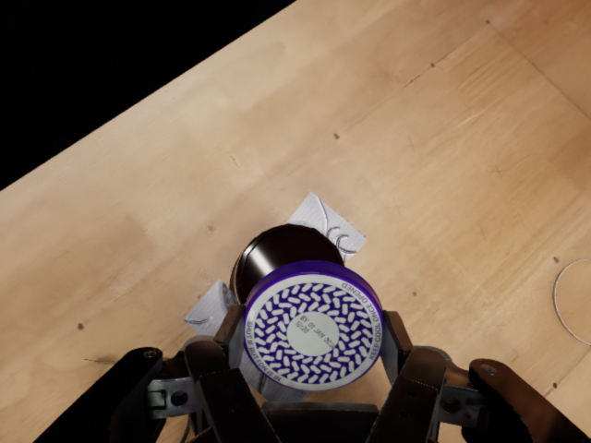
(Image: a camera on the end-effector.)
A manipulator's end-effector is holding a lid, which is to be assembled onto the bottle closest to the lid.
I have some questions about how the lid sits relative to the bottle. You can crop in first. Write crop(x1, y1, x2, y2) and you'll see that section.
crop(130, 103, 470, 443)
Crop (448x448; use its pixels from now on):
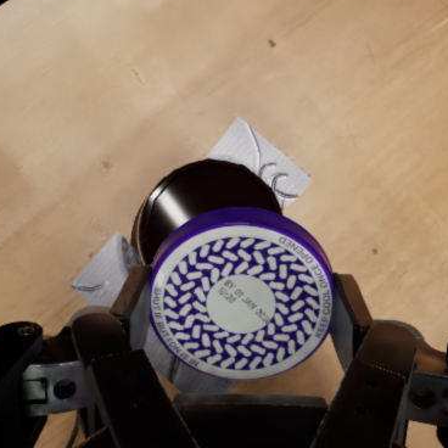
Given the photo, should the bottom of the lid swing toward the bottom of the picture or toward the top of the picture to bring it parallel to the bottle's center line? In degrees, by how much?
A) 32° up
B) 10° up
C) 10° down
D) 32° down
D
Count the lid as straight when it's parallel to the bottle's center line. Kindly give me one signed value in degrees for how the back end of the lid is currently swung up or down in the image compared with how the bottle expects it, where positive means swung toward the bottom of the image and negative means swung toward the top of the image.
+32°
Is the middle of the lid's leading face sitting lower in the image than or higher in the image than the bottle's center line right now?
Lower
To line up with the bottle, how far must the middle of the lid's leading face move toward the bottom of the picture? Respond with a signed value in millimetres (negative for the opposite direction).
-23.6
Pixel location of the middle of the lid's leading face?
[240, 290]
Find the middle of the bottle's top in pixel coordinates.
[214, 228]
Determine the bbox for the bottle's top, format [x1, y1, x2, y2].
[142, 159, 284, 302]
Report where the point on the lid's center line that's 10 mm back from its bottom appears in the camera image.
[240, 307]
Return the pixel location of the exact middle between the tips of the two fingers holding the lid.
[240, 287]
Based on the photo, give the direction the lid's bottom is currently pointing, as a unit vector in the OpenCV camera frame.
[0.04, -0.33, 0.94]
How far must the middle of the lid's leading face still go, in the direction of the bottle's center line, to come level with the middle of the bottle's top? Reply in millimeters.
Hard to tell when looking along the axis: probably 19 to 40 mm. A look from the side would help.
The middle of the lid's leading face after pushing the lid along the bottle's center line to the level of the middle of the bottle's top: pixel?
[235, 286]
